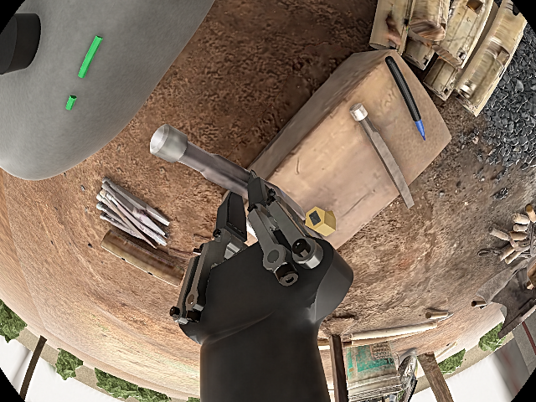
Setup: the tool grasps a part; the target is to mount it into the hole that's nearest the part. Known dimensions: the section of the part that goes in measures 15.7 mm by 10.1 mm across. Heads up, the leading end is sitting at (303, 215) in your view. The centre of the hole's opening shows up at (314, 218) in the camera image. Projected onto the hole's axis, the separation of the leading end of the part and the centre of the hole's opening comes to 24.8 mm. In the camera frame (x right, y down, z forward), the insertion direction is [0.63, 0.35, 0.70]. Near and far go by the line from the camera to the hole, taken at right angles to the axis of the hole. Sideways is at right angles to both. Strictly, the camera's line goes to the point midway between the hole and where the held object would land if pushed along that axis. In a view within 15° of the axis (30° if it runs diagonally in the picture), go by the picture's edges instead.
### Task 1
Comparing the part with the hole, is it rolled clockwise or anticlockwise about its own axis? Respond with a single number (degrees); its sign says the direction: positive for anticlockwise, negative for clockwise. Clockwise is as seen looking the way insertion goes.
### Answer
-9

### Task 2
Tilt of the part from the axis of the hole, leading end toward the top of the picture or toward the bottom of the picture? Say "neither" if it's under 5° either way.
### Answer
neither

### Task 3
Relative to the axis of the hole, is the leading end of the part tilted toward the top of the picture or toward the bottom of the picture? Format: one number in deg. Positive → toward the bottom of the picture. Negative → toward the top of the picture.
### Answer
-1

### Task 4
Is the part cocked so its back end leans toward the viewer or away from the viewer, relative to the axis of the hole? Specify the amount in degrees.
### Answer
11° toward

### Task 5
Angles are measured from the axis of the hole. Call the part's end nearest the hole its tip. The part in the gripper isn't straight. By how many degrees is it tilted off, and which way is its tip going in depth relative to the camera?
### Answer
11°, tip away from the camera
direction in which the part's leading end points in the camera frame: [0.51, 0.26, 0.82]
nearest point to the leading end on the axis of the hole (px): (306, 212)
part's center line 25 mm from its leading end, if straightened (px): (292, 208)
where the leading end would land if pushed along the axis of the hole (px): (312, 220)
